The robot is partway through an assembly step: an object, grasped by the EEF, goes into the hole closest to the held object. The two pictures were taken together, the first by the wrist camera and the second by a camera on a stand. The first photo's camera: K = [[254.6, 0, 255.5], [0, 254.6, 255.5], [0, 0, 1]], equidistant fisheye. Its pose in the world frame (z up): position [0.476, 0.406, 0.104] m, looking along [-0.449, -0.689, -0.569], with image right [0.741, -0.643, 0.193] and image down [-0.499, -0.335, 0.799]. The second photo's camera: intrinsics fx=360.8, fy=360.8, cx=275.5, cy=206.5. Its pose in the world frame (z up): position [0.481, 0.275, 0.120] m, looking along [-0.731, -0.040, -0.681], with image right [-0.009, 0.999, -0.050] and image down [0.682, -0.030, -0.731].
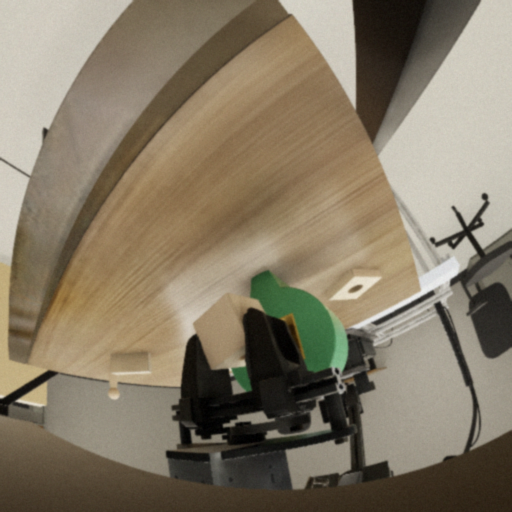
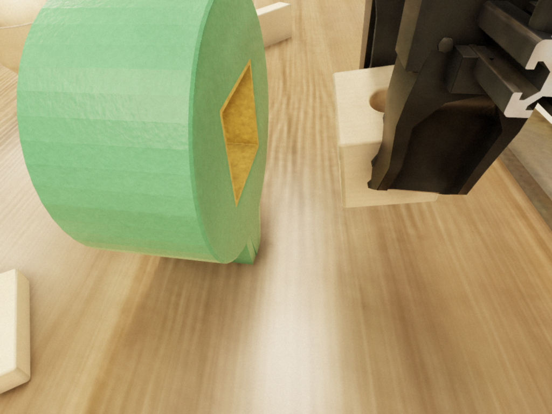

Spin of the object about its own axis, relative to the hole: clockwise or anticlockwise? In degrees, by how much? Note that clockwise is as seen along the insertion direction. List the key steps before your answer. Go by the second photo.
Across its leading end, its midline runs from [333, 109] to [340, 181]
Matched to the hole, that would run from [334, 118] to [339, 172]
So it's rolled about 13° anticlockwise
=> 13° anticlockwise

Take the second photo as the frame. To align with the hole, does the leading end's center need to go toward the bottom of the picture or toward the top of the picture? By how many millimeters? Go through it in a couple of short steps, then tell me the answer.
Leading end at [336, 142], hole at [243, 132]
Gap along the axis ≈ 29.9 mm
Pushed straight in, it lands at [244, 137]
Its miss has a component of 5.3 px toward the bottom of the picture
Scale that way ≈ 3.14 px/mm
Offset = 5.3 / 3.14 = 1.7 mm
=> 1.7 mm up

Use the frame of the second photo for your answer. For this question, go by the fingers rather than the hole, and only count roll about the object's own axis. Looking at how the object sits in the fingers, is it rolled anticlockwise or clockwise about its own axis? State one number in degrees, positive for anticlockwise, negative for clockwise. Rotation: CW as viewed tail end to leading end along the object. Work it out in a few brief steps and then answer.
Across its leading end, its midline runs from [333, 109] to [340, 181]
Square in the fingers, that would run from [334, 118] to [339, 171]
So it's rolled about 14° anticlockwise
=> 14

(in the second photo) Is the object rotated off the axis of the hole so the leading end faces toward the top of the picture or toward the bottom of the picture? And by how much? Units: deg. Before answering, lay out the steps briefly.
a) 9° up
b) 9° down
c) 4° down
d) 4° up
Leading end at [336, 142]
10 mm back along its center line: [369, 138]
If it were straight, that would be at [369, 144]
The difference has a component of 5.2 px toward the top of the picture
At about 3.29 px/mm, that's 5.2 / 3.29 = 1.6 mm
Its tail end leans asin(1.6 / 10) = 9° that way, so its leading end points toward the bottom of the picture
=> b

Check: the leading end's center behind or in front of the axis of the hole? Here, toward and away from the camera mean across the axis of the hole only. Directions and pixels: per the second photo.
Behind

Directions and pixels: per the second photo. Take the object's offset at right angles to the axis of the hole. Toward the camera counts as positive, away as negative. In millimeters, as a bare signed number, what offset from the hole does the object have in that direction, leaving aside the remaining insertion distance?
-2.2
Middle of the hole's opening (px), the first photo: [276, 343]
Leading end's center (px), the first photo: [251, 333]
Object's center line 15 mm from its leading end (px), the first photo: [235, 333]
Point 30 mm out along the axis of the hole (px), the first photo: [253, 337]
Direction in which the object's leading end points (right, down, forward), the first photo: [0.57, 0.26, 0.78]
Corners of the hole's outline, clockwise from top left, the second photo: [249, 64], [257, 145], [236, 201], [221, 113]
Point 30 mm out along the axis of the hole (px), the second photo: [337, 137]
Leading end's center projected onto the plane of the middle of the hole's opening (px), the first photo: [274, 340]

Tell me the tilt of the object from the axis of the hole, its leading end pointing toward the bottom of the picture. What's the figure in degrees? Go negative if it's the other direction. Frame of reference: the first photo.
-9

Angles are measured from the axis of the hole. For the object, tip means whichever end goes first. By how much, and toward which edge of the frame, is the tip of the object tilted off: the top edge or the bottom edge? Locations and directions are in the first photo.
9° toward the top edge
